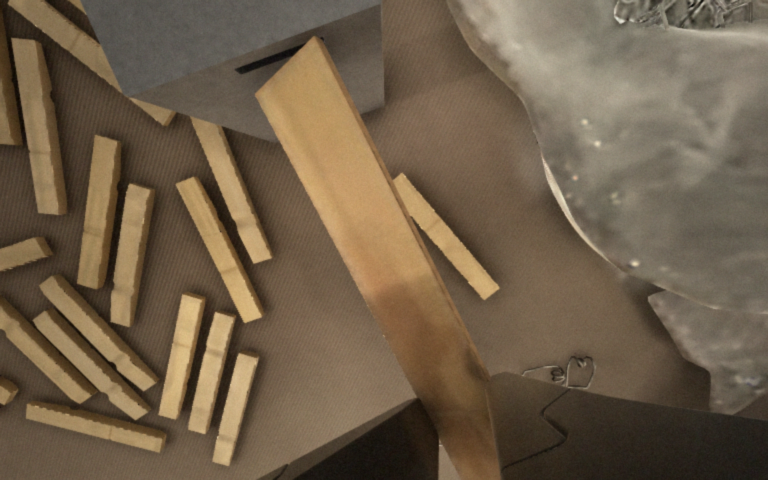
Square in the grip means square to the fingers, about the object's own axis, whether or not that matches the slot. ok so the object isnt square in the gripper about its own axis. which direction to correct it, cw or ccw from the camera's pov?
cw
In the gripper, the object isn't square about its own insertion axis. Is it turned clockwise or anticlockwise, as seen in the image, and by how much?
anticlockwise, 12°
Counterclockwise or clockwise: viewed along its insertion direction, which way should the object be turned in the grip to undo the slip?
It should be turned clockwise in the grip.
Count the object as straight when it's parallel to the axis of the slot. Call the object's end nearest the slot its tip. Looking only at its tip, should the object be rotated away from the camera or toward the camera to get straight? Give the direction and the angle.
Toward the camera, 6°
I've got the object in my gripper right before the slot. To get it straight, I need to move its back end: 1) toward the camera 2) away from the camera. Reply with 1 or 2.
2
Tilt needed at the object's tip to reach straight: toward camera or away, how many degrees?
Toward, 6°
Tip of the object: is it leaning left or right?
Left.
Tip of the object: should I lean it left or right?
Right.
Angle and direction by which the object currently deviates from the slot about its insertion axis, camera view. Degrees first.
23° counterclockwise
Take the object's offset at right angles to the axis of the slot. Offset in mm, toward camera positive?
1.7 mm
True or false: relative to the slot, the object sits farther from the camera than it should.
False
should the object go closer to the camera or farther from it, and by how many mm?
farther from the camera, 1.7 mm
